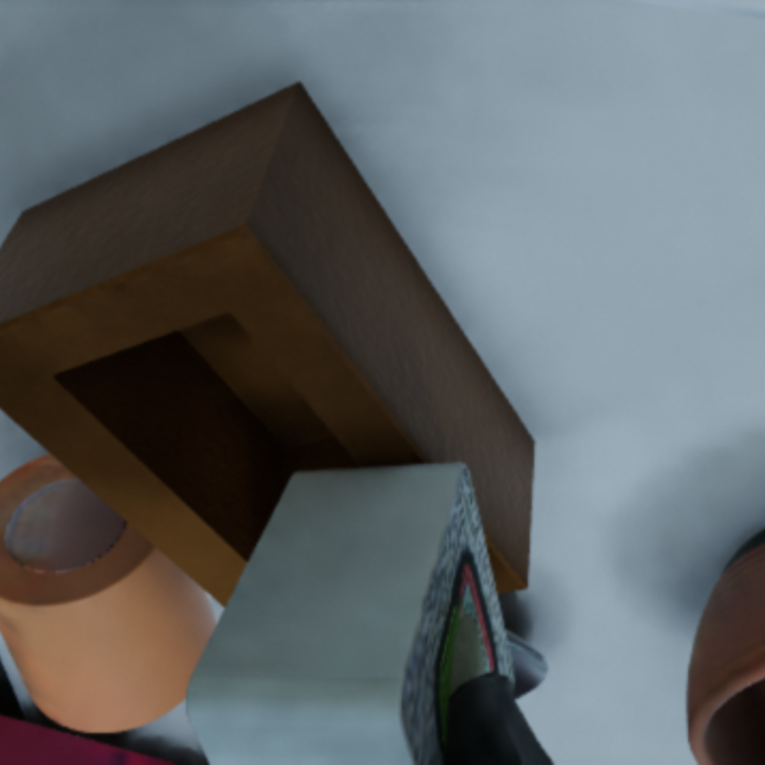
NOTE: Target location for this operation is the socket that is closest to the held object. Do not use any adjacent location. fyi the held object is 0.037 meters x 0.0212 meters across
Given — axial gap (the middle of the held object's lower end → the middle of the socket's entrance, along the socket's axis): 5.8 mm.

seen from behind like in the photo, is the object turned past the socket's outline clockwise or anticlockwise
clockwise
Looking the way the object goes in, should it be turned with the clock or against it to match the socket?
Against it
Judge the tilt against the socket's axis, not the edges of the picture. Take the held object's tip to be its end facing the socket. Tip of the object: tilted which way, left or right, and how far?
7.5° to the right
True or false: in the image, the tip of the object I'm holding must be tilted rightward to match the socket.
False
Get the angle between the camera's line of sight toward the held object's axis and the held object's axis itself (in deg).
44.4 deg
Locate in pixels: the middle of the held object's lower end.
(411, 573)
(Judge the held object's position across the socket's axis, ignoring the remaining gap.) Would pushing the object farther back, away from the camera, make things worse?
Yes
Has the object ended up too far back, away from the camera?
Yes
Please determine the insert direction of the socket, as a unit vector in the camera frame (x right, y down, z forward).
[0.15, -0.72, 0.68]
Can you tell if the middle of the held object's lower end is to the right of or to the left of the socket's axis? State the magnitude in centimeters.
right, 2.39 cm
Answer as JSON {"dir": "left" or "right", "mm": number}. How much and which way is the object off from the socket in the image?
{"dir": "right", "mm": 23.9}
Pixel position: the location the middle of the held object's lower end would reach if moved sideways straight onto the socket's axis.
(232, 496)
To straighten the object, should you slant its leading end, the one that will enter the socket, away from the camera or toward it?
toward
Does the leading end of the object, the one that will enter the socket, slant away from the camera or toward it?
away
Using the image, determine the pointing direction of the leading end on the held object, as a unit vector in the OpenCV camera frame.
[0.24, -0.52, 0.82]
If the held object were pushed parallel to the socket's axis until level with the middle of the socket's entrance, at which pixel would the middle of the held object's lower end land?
(417, 536)
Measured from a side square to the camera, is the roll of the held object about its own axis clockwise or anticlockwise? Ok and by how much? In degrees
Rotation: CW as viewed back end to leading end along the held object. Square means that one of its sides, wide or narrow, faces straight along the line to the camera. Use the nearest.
anticlockwise, 24.6 deg
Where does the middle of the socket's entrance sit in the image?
(243, 459)
